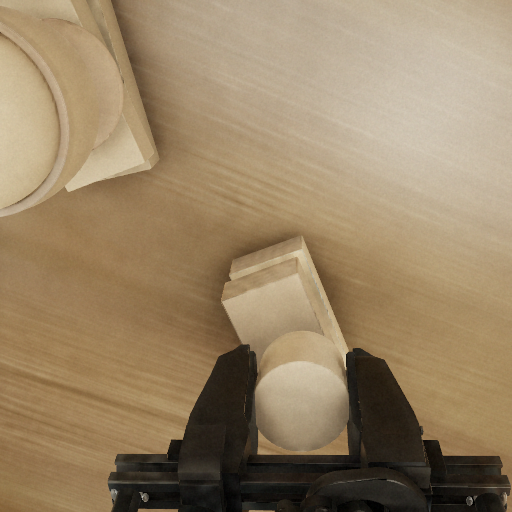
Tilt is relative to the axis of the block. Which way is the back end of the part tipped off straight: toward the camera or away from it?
The back end is tipped toward the camera.
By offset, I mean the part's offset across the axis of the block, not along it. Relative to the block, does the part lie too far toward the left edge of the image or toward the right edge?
It lies too far toward the right edge.
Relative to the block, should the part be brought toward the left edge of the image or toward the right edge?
It should be brought toward the left edge.
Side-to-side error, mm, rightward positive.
4 mm
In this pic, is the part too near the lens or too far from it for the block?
Too near
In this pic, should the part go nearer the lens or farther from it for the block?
Farther
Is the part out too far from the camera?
No
